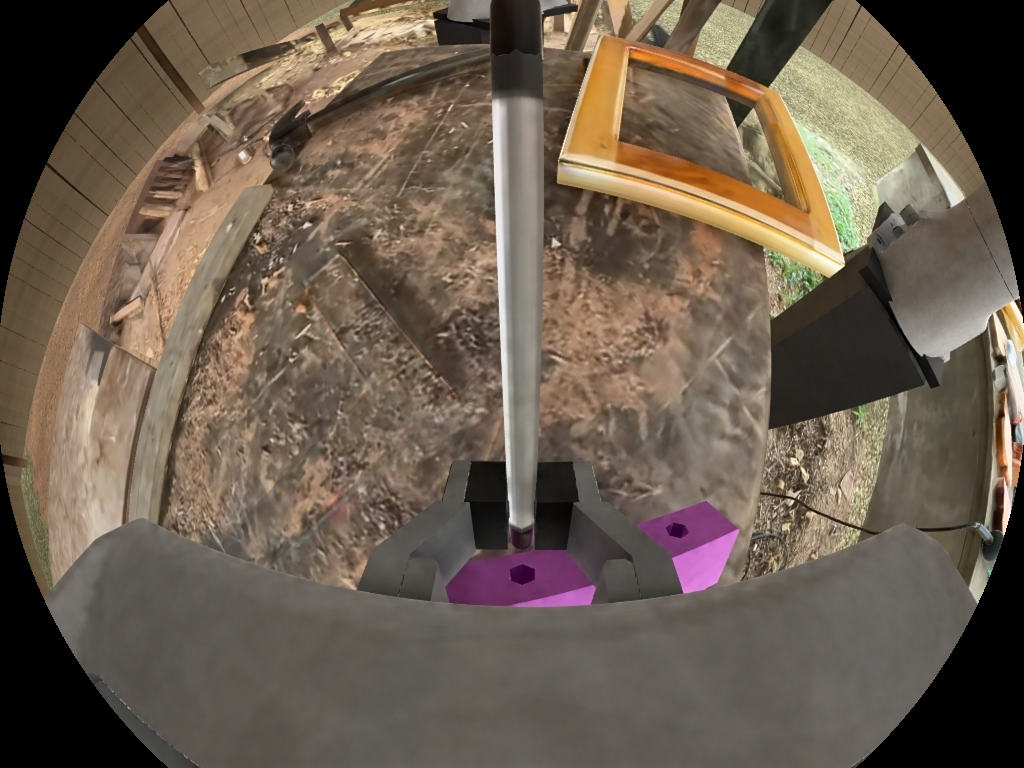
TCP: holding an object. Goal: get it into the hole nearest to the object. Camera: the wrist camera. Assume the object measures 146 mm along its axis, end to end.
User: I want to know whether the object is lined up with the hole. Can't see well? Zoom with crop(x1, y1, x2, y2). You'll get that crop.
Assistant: crop(440, 430, 630, 620)
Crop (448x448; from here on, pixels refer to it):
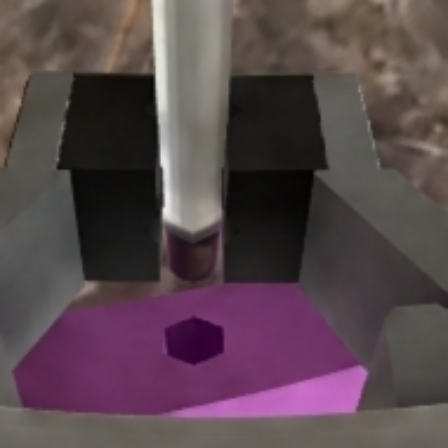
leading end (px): (192, 264)
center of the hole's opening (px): (193, 340)
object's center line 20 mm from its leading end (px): (193, 184)
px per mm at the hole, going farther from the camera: 4.8
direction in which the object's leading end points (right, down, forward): [0.02, 0.81, 0.58]
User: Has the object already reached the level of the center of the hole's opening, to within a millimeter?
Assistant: no
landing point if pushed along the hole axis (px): (195, 339)
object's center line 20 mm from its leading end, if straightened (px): (188, 149)
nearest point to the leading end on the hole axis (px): (190, 265)
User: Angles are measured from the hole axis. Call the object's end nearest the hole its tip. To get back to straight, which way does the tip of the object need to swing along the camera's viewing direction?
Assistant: Toward the camera
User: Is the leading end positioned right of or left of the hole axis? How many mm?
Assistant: 0 mm
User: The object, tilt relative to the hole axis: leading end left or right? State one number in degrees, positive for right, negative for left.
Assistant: -1
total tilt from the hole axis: 17°
